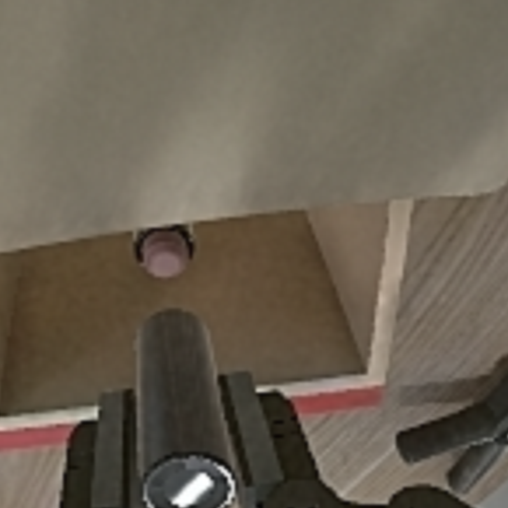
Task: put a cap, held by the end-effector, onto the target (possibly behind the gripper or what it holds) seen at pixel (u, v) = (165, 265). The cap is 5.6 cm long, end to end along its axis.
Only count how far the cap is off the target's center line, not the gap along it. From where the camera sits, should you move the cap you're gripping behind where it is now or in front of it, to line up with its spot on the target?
In front
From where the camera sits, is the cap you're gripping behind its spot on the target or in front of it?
Behind
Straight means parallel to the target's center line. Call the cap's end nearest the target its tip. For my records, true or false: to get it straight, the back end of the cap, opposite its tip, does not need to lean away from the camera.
False
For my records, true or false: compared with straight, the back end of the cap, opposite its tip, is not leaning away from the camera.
True
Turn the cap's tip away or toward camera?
toward
